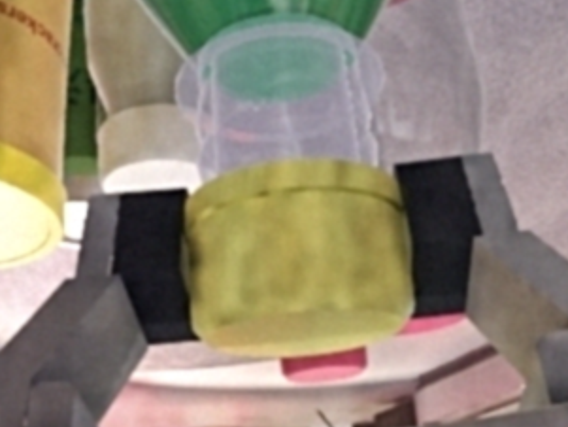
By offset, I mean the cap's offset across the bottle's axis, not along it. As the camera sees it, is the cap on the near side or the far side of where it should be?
the near side
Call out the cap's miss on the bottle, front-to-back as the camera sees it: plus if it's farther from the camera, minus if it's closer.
-1.5 mm
